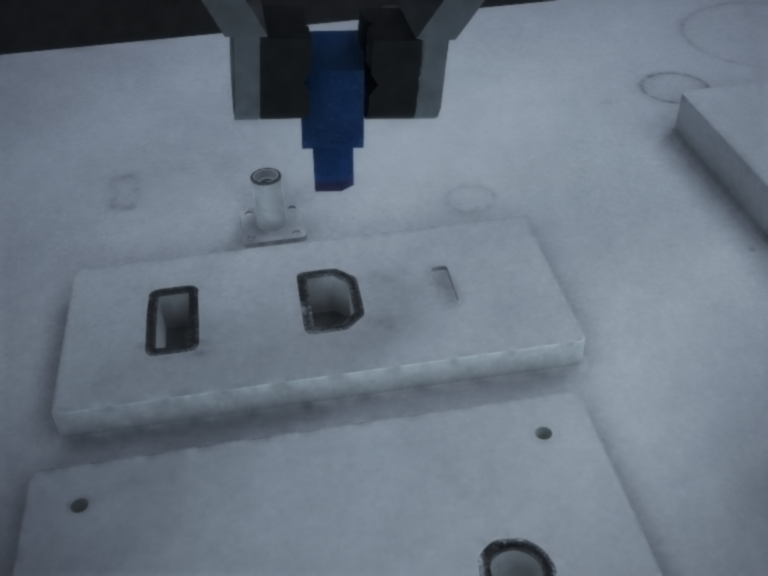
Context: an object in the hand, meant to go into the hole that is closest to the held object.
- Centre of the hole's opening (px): (330,299)
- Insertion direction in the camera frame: [0.03, 0.78, 0.63]
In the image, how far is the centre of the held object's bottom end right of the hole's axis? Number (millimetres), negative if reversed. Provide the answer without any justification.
3
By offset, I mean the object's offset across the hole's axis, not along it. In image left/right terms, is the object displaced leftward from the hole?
No
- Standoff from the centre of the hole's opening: 34 mm
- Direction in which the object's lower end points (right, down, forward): [0.01, 0.80, 0.60]
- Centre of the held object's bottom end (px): (334,171)
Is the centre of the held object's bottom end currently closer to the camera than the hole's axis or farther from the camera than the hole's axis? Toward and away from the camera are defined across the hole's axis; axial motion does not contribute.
Farther
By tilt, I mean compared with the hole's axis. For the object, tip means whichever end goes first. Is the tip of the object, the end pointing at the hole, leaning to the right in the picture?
No
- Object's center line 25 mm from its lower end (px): (329,61)
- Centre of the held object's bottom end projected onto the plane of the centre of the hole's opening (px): (344,291)
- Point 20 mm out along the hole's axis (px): (324,230)
